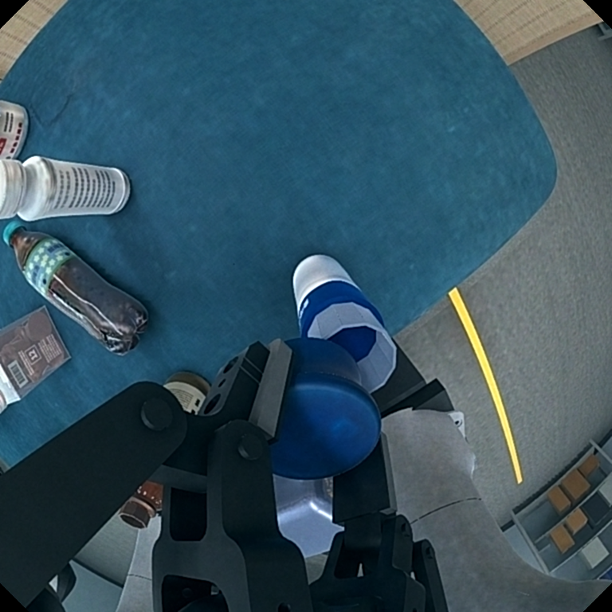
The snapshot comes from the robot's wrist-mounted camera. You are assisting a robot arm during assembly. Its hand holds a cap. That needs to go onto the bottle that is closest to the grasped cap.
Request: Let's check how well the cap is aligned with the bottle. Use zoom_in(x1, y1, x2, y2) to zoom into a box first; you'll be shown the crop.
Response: zoom_in(190, 250, 460, 520)
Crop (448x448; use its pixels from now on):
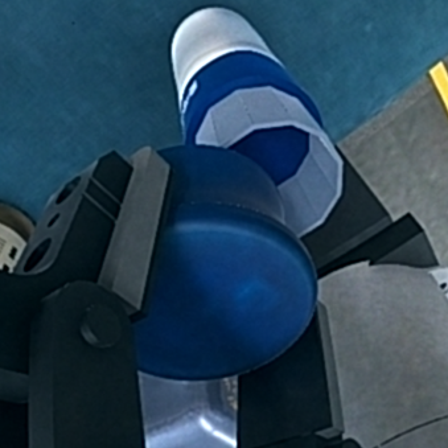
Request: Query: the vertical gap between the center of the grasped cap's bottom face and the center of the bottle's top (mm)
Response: 8.6 mm
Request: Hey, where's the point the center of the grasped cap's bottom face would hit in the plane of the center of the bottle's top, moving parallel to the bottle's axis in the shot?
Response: (191, 207)
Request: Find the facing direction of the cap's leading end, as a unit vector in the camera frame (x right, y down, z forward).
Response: [-0.05, -0.33, 0.94]
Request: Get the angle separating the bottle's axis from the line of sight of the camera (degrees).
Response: 32 degrees
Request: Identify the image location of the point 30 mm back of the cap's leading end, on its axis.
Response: (200, 308)
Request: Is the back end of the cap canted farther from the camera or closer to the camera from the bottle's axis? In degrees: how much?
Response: Farther, 1 degree
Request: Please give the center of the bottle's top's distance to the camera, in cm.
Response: 12.9 cm
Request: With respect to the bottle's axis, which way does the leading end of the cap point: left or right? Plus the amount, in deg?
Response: 0 degrees
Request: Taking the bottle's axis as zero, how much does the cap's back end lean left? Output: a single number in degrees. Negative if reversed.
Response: 0
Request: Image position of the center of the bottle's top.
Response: (274, 187)
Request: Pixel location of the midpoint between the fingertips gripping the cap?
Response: (211, 268)
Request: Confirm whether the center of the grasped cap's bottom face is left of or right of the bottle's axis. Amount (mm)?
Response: Left, 23.2 mm
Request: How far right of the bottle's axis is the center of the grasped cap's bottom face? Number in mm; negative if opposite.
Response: -23.2
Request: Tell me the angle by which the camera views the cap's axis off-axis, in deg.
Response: 35 degrees
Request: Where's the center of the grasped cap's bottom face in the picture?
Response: (192, 225)
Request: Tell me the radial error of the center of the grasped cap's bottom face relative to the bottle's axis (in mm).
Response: 23.2 mm
